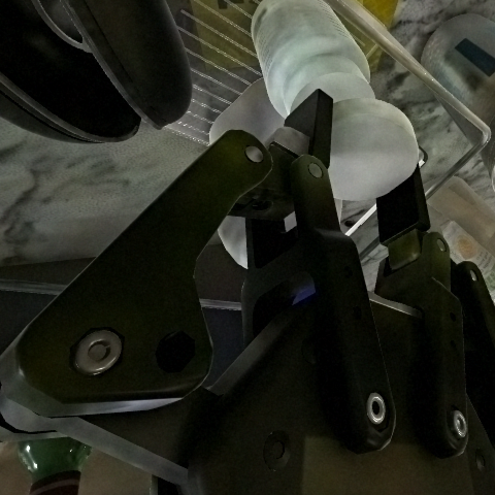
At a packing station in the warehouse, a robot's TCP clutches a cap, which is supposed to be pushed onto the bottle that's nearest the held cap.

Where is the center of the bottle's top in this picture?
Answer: (334, 112)

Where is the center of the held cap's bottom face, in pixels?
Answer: (358, 144)

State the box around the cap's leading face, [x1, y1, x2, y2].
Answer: [301, 97, 414, 183]

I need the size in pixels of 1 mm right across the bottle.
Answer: 2.2

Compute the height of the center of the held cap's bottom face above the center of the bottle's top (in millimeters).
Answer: 25.9 mm

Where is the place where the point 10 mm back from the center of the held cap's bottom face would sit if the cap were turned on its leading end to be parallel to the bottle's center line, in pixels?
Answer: (367, 159)

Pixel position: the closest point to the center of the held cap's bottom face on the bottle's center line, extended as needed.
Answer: (352, 146)

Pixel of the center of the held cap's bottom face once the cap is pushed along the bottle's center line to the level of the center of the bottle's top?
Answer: (340, 110)

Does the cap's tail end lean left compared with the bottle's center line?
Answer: Yes

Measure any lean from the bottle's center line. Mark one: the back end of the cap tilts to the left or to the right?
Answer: left

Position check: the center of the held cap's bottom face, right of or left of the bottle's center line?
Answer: Right

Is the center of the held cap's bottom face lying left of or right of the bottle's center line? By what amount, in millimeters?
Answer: Right, 2.7 mm
